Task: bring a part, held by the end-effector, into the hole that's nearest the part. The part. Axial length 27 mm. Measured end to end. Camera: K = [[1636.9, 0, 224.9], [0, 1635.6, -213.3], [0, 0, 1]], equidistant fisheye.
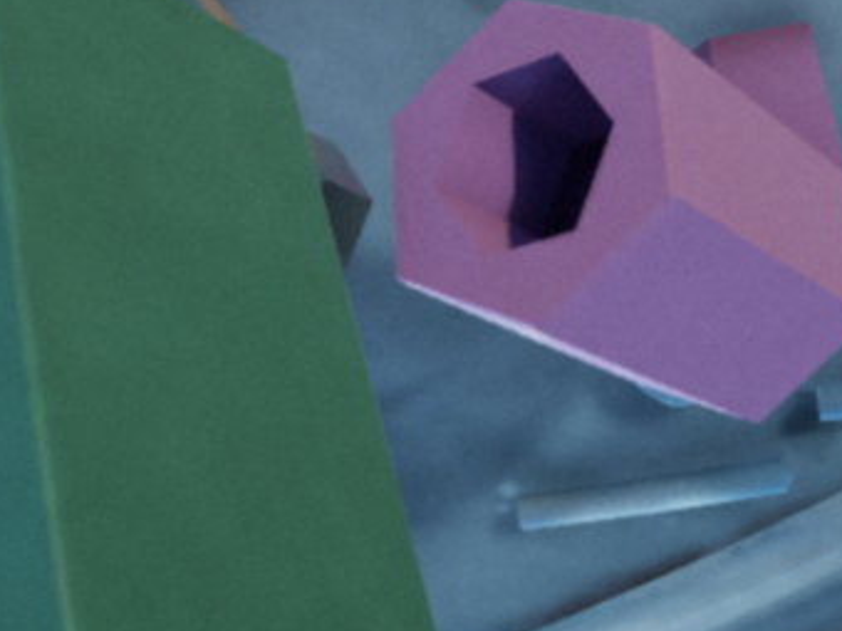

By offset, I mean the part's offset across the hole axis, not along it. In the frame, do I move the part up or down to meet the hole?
up

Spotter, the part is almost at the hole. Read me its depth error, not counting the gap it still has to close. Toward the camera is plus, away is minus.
+5.2 mm

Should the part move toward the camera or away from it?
away

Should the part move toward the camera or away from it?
away
